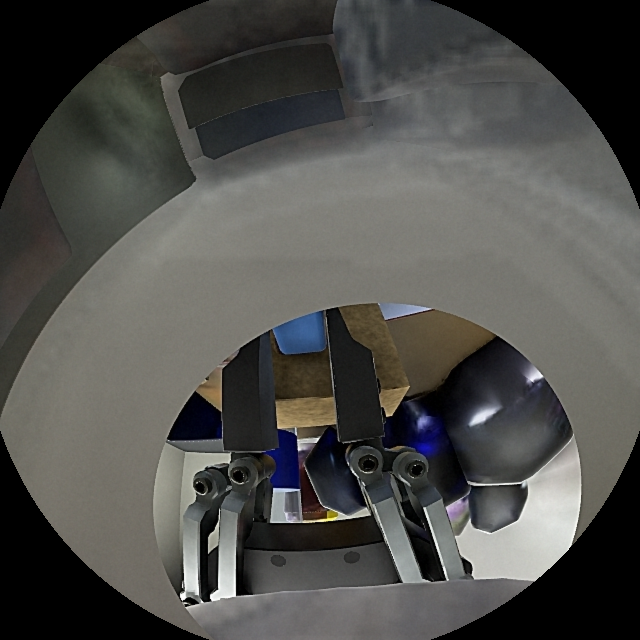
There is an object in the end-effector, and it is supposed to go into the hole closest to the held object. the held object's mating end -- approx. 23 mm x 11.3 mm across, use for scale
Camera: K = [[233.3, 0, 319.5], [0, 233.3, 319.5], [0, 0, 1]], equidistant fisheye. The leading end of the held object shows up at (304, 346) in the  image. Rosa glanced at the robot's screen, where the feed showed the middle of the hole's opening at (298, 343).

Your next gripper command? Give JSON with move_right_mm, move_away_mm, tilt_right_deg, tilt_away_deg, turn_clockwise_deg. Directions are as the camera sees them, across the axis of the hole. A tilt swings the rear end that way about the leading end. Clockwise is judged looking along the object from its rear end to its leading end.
{"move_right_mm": -2.8, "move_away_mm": 4.0, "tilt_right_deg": 4, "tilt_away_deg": 3, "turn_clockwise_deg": -1}

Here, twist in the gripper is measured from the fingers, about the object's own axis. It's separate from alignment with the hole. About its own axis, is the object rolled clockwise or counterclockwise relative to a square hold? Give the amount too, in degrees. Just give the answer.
clockwise, 1 deg

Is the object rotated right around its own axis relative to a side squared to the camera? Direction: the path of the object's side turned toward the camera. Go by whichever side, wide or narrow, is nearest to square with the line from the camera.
no

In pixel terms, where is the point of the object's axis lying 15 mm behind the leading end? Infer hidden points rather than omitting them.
(299, 327)

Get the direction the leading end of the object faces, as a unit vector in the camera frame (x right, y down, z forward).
[0.08, 0.66, 0.75]

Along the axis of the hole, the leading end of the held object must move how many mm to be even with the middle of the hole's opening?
1.6 mm

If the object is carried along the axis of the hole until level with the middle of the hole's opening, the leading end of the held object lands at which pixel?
(304, 348)

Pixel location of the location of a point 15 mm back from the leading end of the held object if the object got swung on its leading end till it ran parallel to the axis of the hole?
(302, 325)
